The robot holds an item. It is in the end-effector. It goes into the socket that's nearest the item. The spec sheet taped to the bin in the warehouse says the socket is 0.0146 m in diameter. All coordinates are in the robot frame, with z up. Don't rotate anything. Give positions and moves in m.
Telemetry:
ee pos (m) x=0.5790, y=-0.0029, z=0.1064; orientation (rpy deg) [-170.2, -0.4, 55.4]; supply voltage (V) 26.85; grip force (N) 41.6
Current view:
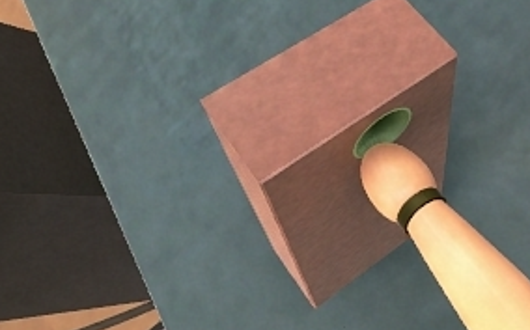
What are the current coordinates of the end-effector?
x=0.5790, y=-0.0029, z=0.1064
